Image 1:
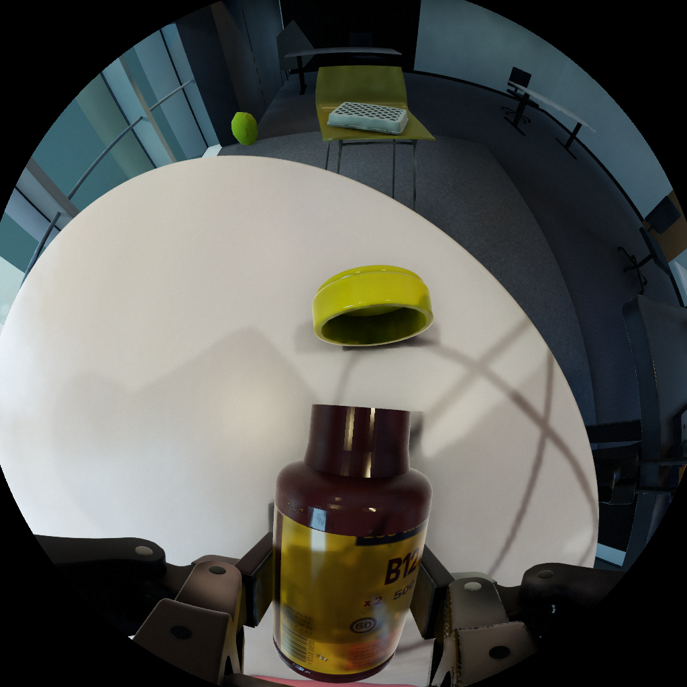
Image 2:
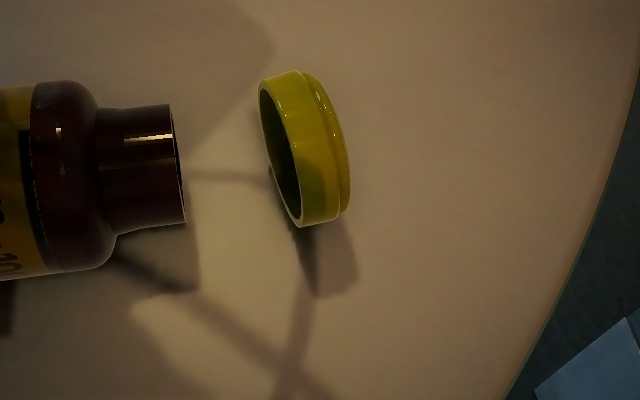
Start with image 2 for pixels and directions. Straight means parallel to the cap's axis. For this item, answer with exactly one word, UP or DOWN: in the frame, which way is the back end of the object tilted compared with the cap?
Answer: UP
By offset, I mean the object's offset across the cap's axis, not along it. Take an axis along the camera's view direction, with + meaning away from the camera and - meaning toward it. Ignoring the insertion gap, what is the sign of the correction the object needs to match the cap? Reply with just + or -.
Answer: -
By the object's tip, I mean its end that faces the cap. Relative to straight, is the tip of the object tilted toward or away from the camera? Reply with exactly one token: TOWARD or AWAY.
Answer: TOWARD
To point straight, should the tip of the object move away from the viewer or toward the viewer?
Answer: away
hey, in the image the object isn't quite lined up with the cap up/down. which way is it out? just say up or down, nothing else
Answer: up
